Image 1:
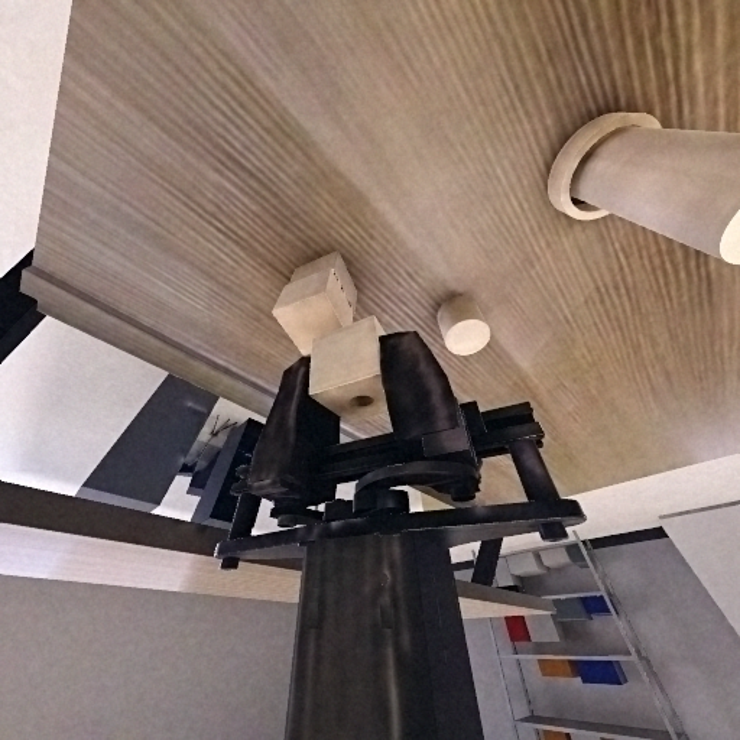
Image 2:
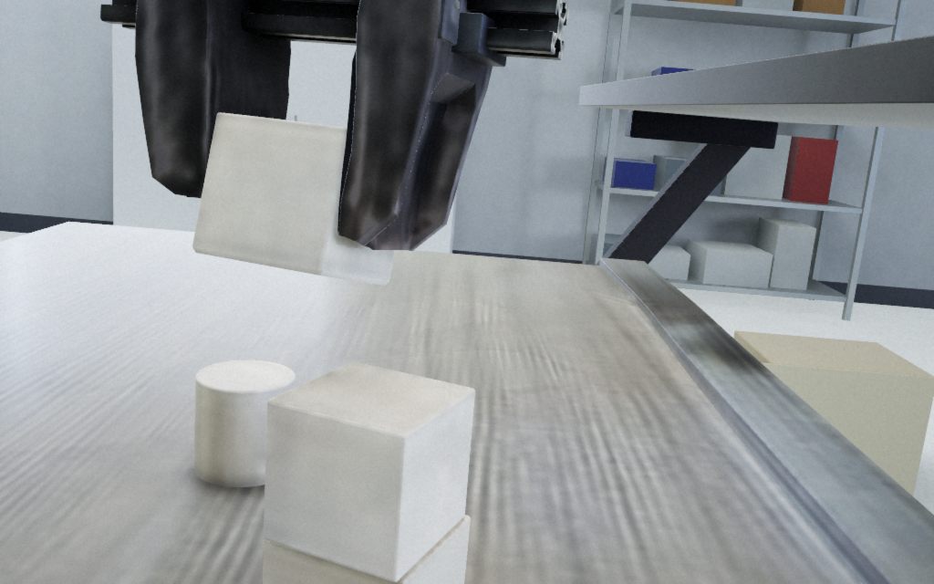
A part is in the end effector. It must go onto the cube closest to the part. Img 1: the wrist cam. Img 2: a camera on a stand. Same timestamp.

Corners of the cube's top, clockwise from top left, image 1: (270, 312), (324, 292), (351, 341), (303, 356)
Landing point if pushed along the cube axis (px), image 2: (291, 363)
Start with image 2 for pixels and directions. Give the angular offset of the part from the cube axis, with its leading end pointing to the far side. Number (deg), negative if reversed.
-11
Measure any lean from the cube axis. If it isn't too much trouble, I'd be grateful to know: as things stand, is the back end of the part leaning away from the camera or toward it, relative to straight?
Away
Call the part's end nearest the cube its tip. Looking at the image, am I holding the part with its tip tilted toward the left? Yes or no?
Yes
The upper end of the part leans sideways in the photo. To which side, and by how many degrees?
Right, 7°
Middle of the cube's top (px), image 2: (376, 392)
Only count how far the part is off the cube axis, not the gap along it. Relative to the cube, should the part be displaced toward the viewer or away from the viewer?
Toward the viewer
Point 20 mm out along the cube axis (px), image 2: (382, 291)
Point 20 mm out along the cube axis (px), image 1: (306, 353)
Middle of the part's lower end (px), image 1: (357, 346)
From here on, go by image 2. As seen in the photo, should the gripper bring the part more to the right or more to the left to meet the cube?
It should bring it more to the right.
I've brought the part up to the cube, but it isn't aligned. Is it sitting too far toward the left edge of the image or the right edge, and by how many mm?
The left edge, 17.0 mm
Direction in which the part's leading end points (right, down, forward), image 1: [-0.08, -0.83, 0.55]
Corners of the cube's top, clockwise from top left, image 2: (264, 398), (352, 360), (477, 387), (406, 434)
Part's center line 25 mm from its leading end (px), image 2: (317, 148)
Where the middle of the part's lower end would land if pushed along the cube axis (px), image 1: (359, 321)
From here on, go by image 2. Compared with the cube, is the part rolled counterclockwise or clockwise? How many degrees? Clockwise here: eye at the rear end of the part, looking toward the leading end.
Counterclockwise, 3°
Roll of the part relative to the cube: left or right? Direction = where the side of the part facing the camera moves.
Right
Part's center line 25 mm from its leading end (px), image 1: (360, 396)
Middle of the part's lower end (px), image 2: (295, 270)
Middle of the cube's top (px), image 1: (312, 327)
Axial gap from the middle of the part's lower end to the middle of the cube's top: 19.9 mm
